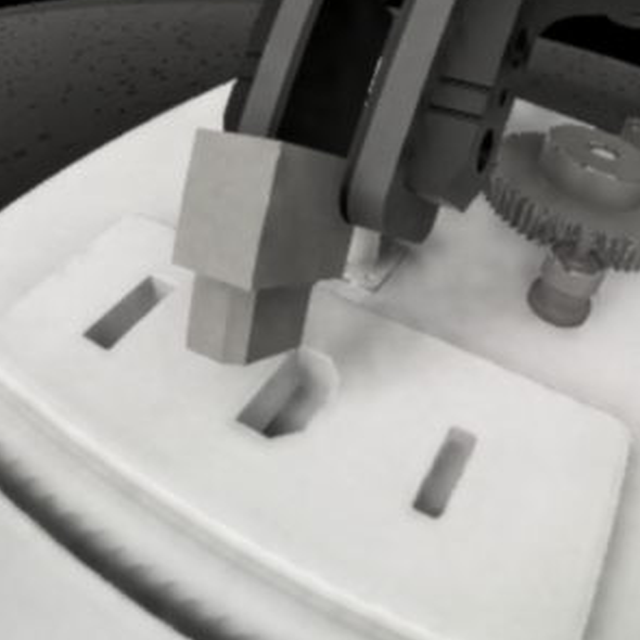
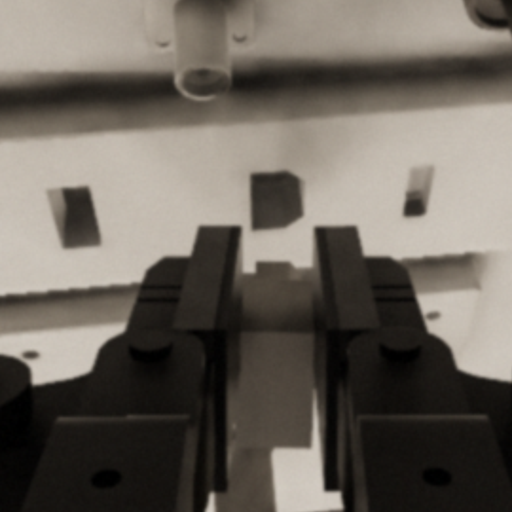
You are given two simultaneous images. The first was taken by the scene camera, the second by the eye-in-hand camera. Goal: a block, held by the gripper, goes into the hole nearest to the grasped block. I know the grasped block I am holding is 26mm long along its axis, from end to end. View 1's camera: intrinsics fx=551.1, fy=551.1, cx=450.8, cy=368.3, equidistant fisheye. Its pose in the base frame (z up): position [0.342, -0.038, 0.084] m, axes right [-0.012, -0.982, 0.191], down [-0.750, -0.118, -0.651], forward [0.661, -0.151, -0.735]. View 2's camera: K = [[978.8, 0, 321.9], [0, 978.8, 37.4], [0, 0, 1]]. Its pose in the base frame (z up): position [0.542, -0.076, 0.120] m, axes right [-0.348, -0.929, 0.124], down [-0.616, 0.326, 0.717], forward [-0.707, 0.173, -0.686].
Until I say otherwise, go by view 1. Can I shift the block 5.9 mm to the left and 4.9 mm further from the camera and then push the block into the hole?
Not yet. That move goes the wrong way. Tilt the block's rear end 13 degrees to the left and 28 degrees nearer to the camera, pivoting on its leading end. Move the block 5.9 mm to the right and 4.9 mm further from the camera. Then guide it straight in.
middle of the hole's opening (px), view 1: (293, 392)
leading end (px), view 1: (249, 345)
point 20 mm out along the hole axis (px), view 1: (290, 298)
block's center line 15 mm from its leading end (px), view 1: (270, 232)
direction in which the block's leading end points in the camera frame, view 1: [-0.26, 0.92, 0.29]
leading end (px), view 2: (277, 302)
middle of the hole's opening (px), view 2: (278, 201)
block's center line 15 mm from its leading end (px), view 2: (276, 350)
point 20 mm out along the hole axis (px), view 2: (288, 297)
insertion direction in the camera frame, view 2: [-0.12, -0.72, 0.69]
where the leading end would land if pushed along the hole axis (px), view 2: (269, 224)
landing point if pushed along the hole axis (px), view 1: (259, 420)

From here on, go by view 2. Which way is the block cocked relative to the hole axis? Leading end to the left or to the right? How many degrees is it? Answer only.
right, 4 degrees

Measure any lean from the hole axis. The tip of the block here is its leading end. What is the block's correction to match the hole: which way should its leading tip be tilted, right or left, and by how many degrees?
Left, 4 degrees
